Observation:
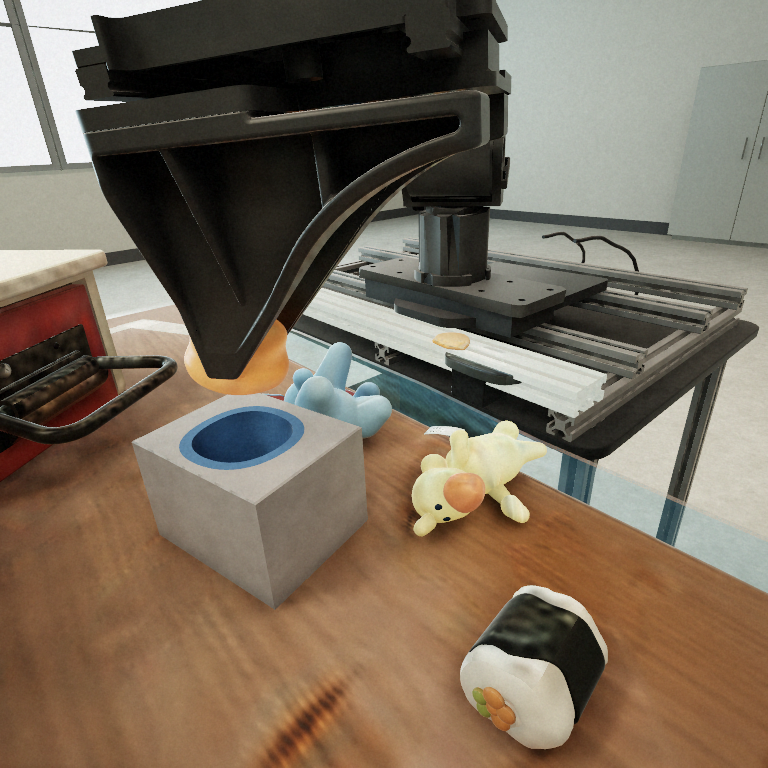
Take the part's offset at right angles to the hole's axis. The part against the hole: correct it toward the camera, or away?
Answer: toward the camera
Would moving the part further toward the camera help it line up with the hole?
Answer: Yes
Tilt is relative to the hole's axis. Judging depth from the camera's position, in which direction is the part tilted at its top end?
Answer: Toward the camera's position
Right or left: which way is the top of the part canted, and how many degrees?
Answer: Right, 10.5 degrees
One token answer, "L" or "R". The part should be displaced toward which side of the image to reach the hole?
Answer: L
